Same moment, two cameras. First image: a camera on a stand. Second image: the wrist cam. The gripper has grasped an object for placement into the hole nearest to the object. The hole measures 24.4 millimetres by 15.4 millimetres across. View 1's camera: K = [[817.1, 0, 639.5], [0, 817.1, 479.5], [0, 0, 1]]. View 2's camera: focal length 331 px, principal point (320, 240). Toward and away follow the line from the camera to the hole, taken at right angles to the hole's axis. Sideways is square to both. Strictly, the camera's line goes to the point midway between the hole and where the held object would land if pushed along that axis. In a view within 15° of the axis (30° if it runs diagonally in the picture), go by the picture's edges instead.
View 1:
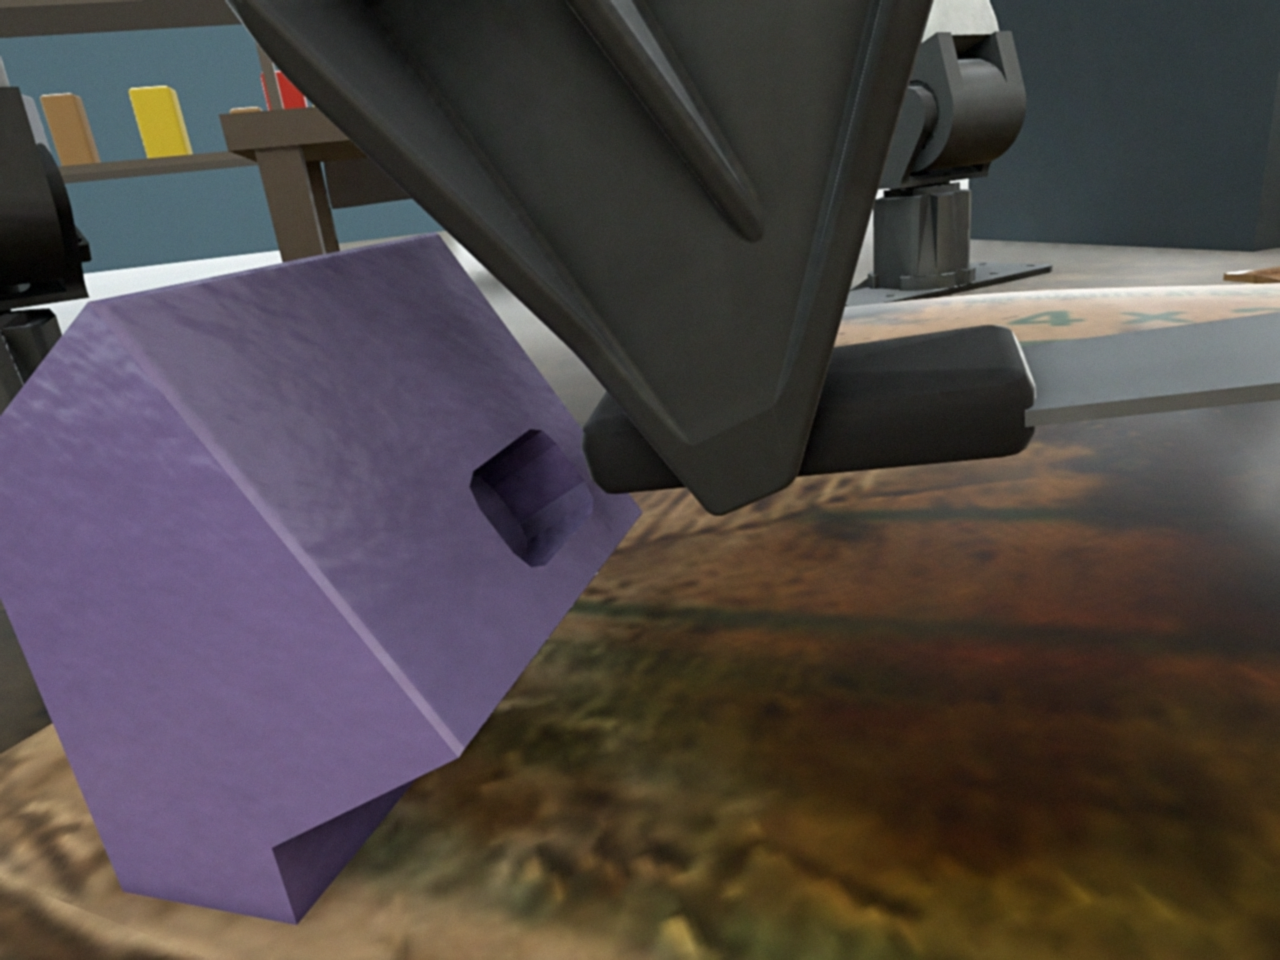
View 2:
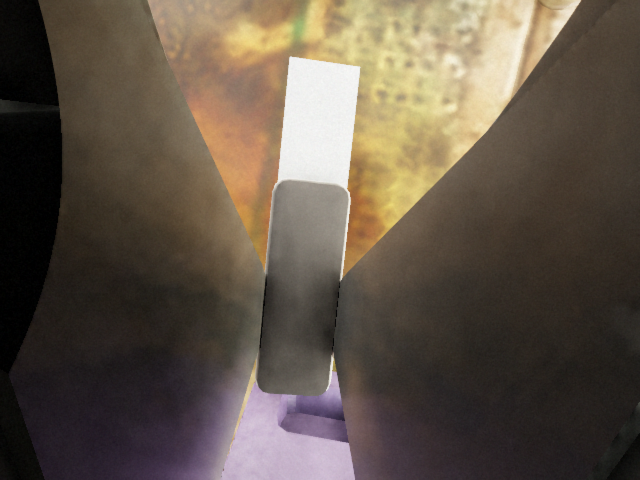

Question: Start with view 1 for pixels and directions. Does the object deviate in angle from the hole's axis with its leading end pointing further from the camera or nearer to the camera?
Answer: nearer

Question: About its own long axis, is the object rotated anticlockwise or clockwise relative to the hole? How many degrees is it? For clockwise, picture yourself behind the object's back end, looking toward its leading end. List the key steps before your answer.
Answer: Across its leading end, its midline runs from (589, 405) to (608, 465)
Matched to the hole, that would run from (591, 403) to (606, 467)
So it's rolled about 10° anticlockwise
Answer: anticlockwise, 10°

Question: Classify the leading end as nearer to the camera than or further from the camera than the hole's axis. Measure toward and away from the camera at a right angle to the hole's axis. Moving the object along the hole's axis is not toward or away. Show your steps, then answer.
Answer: View 1: leading end at (599, 436), hole at (537, 493)
View 2: leading end at (291, 389), hole at (321, 410)
Let g be the gap along the axis, d the offset away from view 1's camera, and s the offset downward in view 1
s ≈ -1.8 mm
In view 1 it looks 11.9 mm out along the axis: 0.83 g + 0.56 d + 0.01 s = 11.9
In view 2 it looks -8.9 mm across the axis (right is positive): -1.0 d + 0.07 s = -8.9
Solving: g = 8.4 mm, d = 8.8 mm
Answer: further

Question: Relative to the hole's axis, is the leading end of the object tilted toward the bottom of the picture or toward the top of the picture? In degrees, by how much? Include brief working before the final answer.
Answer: Leading end at (599, 436)
50 mm back along its center line: (974, 390)
If it were straight, that would be at (916, 220)
The difference has a component of 177.4 px toward the bottom of the picture
At about 8.39 px/mm, that's 177.4 / 8.39 = 21.1 mm
Its back end leans asin(21.1 / 50) = 25° that way, so its leading end points toward the top of the picture
Answer: up, 25°
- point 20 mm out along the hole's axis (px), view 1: (645, 420)
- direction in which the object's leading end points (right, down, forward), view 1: [-0.94, 0.09, 0.34]
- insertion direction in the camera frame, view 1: [-0.75, 0.47, 0.46]
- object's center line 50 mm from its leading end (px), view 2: (310, 204)
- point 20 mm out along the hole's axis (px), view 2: (328, 361)
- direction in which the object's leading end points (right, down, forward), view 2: [-0.10, 0.99, 0.06]
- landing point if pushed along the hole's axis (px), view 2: (290, 408)
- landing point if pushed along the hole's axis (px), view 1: (557, 464)
